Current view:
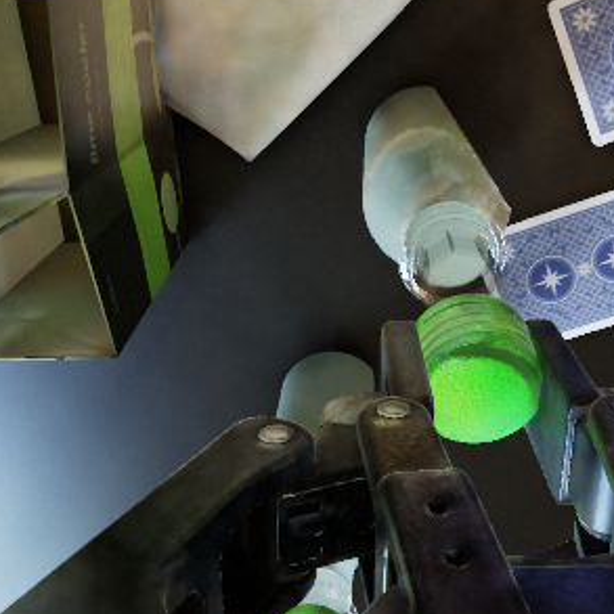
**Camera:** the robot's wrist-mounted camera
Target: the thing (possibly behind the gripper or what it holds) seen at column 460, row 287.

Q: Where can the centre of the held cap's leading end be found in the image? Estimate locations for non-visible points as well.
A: (468, 343)
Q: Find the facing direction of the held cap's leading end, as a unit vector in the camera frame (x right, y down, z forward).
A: [-0.06, -0.51, 0.86]
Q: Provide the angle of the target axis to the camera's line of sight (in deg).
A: 23
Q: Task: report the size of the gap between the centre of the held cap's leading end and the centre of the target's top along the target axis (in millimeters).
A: 26.0
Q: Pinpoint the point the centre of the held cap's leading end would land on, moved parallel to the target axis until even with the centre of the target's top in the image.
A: (456, 295)
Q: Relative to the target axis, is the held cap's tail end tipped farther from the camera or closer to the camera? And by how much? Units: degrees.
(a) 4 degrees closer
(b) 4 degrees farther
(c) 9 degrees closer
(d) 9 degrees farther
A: d
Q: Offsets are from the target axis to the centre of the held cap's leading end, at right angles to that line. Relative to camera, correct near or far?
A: Near
